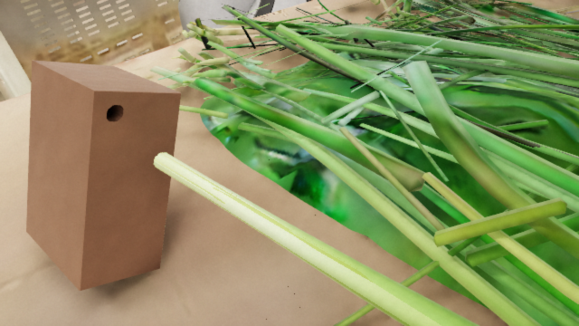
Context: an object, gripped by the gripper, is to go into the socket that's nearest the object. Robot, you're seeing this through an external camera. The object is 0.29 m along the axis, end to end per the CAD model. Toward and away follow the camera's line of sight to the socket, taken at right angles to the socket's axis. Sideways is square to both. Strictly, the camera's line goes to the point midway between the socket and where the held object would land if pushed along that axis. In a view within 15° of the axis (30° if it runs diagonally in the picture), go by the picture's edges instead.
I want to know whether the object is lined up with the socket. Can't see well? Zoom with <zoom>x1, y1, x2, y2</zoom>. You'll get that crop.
<zoom>70, 20, 260, 210</zoom>
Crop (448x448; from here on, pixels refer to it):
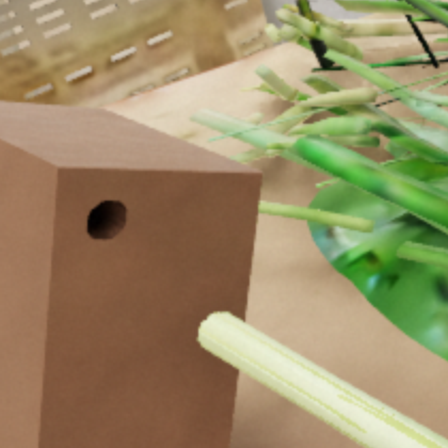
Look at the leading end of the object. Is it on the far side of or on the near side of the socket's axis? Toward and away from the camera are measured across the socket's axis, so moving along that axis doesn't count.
Far side
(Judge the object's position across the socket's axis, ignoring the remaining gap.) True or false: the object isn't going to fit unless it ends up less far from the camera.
True
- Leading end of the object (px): [210, 327]
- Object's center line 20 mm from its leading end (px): [309, 386]
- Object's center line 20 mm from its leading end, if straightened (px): [312, 386]
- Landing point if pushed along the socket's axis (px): [117, 273]
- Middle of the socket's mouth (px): [107, 220]
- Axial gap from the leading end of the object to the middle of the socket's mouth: 22 mm
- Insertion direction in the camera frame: [-0.71, -0.32, 0.62]
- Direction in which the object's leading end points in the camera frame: [-0.70, -0.32, 0.64]
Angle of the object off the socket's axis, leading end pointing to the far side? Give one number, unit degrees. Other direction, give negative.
1
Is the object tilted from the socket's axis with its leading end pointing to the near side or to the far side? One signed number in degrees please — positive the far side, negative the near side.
1
